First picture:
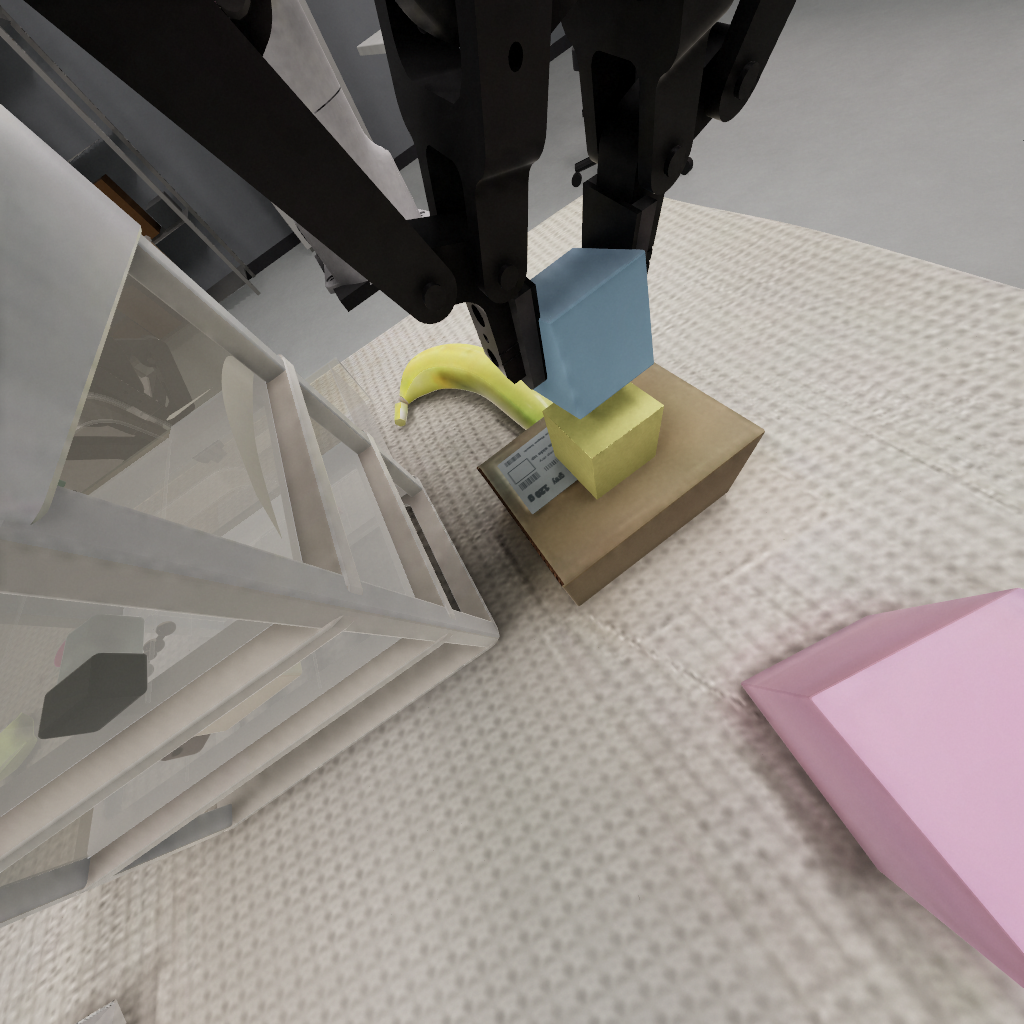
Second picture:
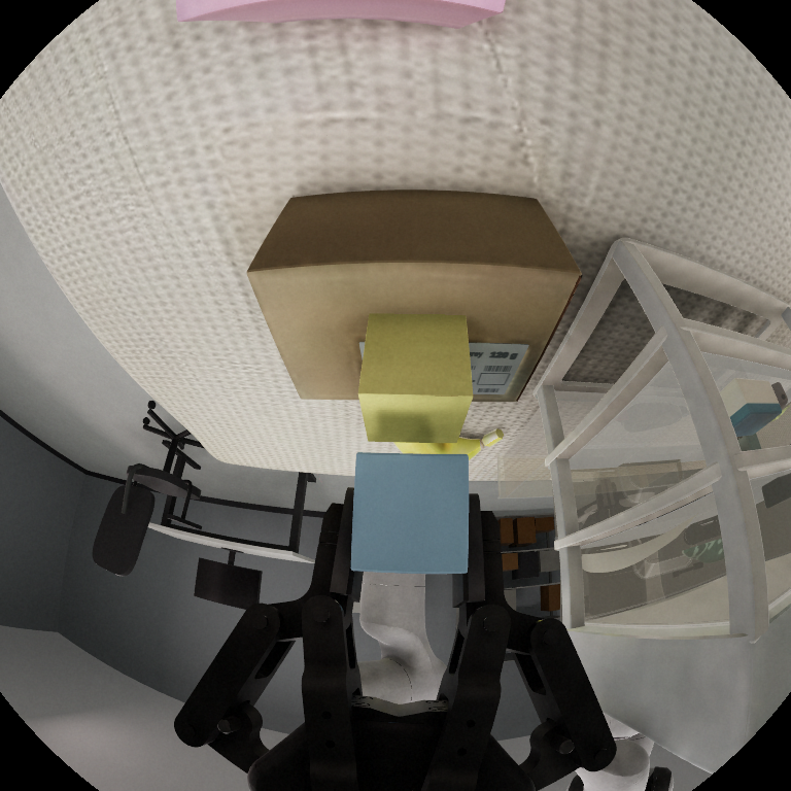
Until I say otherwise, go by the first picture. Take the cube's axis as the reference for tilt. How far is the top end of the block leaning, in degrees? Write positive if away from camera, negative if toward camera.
+10°

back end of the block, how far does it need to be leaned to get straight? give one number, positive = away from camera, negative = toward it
-10°

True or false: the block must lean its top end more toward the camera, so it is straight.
True

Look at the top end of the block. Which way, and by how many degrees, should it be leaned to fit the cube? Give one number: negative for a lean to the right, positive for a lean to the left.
-7°

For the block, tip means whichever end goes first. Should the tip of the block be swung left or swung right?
It should be swung left.

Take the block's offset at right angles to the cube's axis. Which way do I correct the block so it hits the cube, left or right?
right

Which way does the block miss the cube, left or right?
left

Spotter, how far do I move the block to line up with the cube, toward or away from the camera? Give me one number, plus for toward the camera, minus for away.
+5 mm

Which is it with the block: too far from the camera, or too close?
Too far from the camera, 5 mm.
